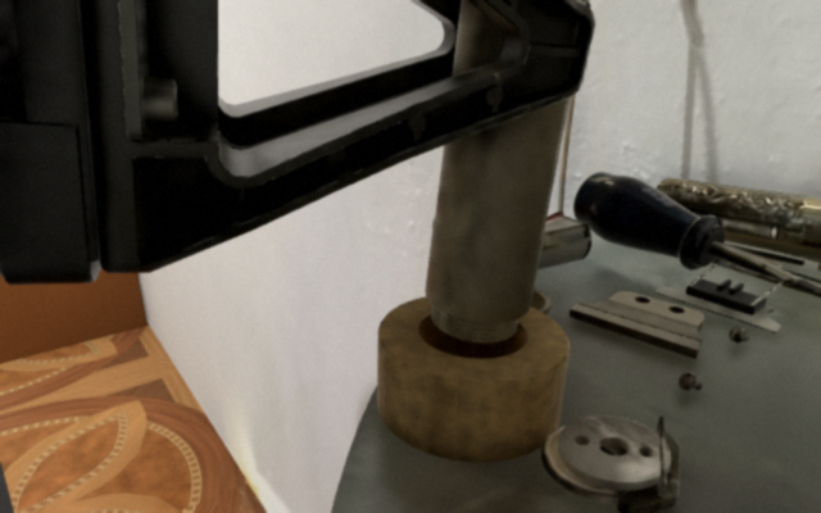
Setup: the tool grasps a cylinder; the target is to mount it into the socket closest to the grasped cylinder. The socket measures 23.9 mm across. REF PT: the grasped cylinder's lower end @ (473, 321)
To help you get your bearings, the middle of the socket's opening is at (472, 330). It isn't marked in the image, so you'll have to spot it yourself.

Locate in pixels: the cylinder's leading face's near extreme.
(471, 343)

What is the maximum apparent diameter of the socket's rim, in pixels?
110 px

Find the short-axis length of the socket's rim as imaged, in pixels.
50 px

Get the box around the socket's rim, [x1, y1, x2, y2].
[418, 307, 527, 358]

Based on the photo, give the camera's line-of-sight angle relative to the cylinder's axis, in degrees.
62°

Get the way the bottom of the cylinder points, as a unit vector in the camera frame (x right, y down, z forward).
[-0.10, 0.92, 0.38]

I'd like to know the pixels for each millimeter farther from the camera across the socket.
2.1

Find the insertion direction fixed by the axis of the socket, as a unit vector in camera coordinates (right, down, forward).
[-0.03, 0.94, 0.35]

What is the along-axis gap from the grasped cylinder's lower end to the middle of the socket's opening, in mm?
1 mm

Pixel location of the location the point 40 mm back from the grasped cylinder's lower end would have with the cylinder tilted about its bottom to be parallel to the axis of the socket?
(486, 140)

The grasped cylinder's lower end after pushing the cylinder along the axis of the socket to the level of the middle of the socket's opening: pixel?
(473, 327)

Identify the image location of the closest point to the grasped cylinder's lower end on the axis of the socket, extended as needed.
(473, 325)

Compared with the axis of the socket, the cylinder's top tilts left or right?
right

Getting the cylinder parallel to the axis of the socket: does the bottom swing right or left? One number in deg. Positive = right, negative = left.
4

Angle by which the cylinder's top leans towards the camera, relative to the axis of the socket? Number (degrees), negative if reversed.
1

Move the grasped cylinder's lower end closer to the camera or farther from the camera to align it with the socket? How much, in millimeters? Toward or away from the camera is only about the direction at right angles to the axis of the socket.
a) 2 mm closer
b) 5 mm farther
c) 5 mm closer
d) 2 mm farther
a

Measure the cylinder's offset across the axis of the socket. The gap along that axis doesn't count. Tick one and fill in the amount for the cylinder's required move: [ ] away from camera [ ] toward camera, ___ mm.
Toward camera, 2 mm

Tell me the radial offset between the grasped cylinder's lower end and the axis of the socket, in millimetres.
2 mm

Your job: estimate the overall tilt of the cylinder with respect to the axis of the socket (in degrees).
5°
